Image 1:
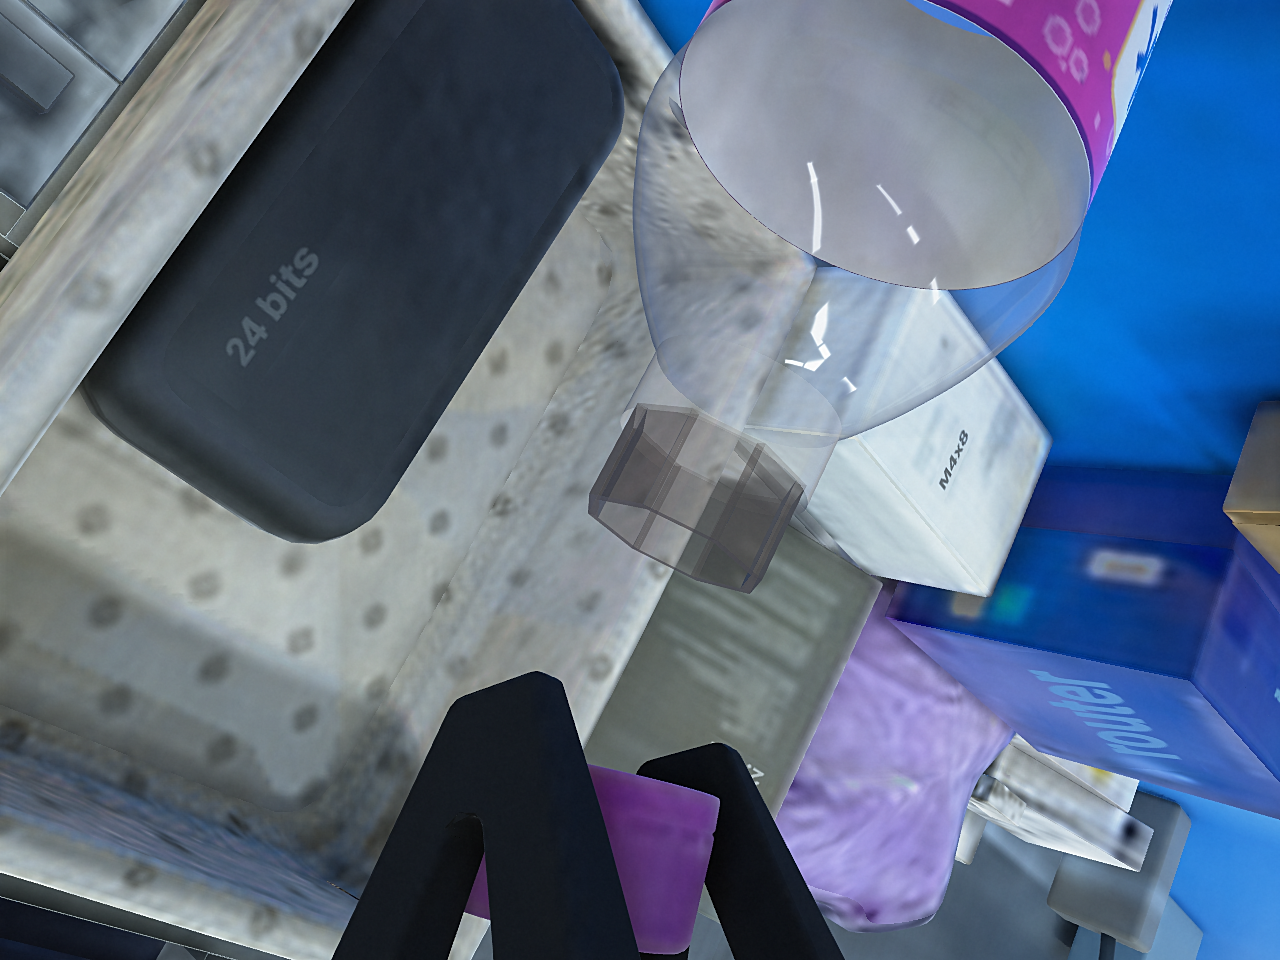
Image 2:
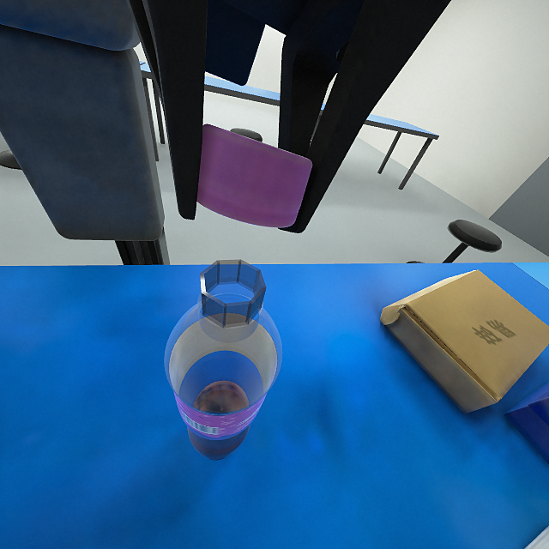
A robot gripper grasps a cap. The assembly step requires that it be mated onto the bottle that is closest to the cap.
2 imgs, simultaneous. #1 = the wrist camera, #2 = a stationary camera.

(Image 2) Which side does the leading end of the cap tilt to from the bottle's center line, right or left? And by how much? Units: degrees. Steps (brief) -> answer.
Leading end at (245, 206)
10 mm back along its center line: (254, 170)
If it were straight, that would be at (249, 171)
The difference has a component of 4.4 px right
At about 3.78 px/mm, that's 4.4 / 3.78 = 1.2 mm
Its back end leans asin(1.2 / 10) = 7° that way, so its leading end points left
Answer: left, 7 degrees
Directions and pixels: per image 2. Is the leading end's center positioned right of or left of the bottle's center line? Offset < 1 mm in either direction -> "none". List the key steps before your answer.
Leading end at (245, 206), bottle at (233, 280)
Gap along the axis ≈ 28.5 mm
Pushed straight on, it lands at (238, 274)
Its miss has a component of 3.9 px right
Scale that way ≈ 2.7 px/mm
Offset = 3.9 / 2.7 = 1.4 mm
Answer: right
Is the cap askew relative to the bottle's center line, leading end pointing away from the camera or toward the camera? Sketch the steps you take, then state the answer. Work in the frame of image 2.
Leading end at (245, 206)
10 mm back along its center line: (254, 170)
If it were straight, that would be at (249, 171)
The difference has a component of 3.1 px away from the camera
At about 1.39 px/mm, that's 3.1 / 1.39 = 2.2 mm
Its back end leans asin(2.2 / 10) = 13° that way, so its leading end points toward the camera
Answer: toward
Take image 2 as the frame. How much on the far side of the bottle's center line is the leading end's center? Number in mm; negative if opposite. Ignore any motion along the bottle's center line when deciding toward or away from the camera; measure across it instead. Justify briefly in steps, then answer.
Image 2: leading end at (245, 206), bottle at (233, 280)
Image 1: leading end at (592, 771), bottle at (671, 545)
Let g be the gap along the axis, d the offset away from image 2's camera, and s the offset to the right in image 2
s ≈ 1.5 mm
In image 2 it looks 22.0 mm out along the axis: 0.69 g + 0.72 d - 0.01 s = 22.0
In image 1 it looks 27.5 mm out along the axis: 0.97 g - 0.13 d + 0.2 s = 27.5
Solving: g = 28.5 mm, d = 3.3 mm
Answer: 3.3
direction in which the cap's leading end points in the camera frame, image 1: [0.20, -0.93, 0.31]
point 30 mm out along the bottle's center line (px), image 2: (240, 206)
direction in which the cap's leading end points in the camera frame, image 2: [-0.29, 0.83, 0.48]
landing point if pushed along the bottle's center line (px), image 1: (698, 557)
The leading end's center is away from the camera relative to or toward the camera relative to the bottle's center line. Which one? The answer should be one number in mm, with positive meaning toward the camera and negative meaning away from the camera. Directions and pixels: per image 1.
0.5
